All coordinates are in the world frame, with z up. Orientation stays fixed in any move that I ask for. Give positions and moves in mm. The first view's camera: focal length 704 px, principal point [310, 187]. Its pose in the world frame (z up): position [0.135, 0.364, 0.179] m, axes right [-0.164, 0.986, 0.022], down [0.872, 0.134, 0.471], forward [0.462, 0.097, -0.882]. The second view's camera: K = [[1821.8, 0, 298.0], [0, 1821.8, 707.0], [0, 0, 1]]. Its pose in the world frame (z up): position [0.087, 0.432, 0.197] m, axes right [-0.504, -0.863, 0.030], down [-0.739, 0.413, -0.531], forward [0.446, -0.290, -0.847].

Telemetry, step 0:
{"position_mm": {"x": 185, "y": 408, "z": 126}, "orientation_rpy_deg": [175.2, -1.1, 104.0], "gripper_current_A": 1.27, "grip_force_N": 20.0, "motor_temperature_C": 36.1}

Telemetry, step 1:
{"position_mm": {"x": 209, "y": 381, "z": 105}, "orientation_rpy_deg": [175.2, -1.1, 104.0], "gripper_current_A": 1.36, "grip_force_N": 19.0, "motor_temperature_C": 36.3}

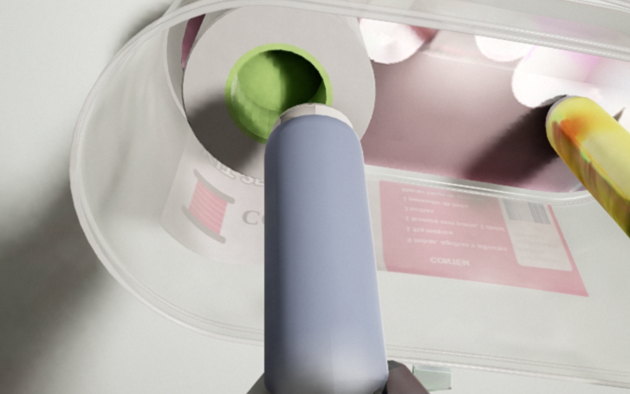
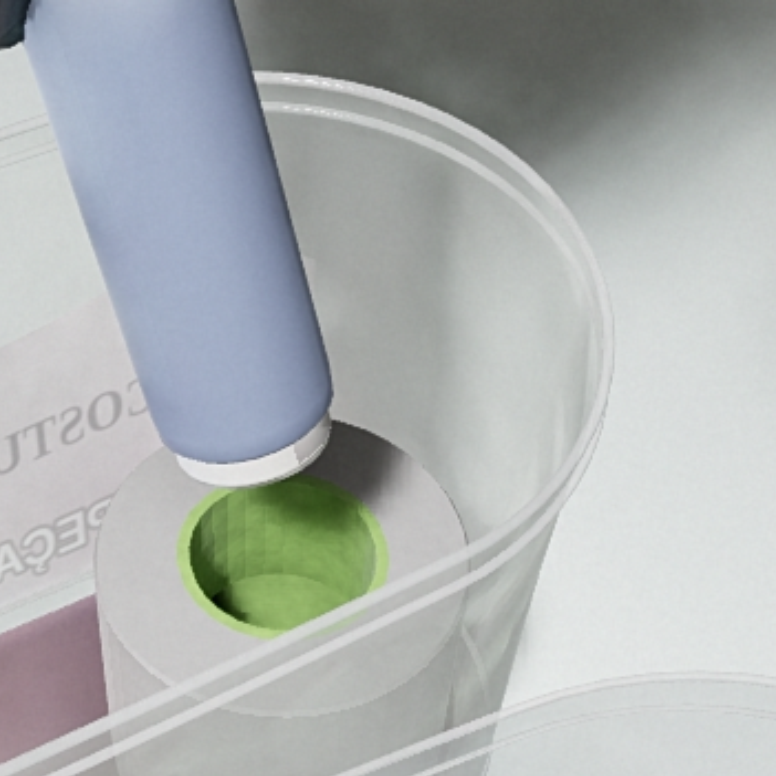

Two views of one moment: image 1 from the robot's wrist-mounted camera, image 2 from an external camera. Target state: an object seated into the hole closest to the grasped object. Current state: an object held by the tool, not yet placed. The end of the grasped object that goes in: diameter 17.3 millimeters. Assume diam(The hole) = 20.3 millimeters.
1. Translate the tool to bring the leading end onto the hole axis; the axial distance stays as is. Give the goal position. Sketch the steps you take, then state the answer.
Now at {"x": 209, "y": 381, "z": 105}
Move by {"x": 4, "y": -6, "z": 0}
x: 209 + 4 = 213
y: 381 - 6 = 375
z: 105 + 0 = 105
Answer: {"x": 213, "y": 375, "z": 105}
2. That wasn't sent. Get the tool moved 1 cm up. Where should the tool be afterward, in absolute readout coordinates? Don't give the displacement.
{"x": 209, "y": 381, "z": 115}
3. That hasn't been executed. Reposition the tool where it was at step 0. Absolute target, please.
{"x": 185, "y": 408, "z": 126}
